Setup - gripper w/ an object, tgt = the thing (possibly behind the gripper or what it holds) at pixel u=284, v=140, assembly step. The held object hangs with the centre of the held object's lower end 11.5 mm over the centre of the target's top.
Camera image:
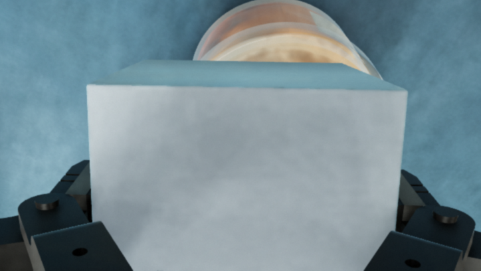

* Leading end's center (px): [241, 157]
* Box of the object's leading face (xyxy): [143, 59, 343, 247]
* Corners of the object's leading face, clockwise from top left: [143, 59], [343, 62], [331, 247], [147, 243]
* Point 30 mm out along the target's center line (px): [292, 185]
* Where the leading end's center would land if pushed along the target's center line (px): [240, 141]
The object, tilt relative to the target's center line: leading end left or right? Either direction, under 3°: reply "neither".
neither
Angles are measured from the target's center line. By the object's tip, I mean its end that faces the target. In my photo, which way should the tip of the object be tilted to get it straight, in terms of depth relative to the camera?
Toward the camera
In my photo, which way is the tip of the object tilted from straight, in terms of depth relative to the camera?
Away from the camera
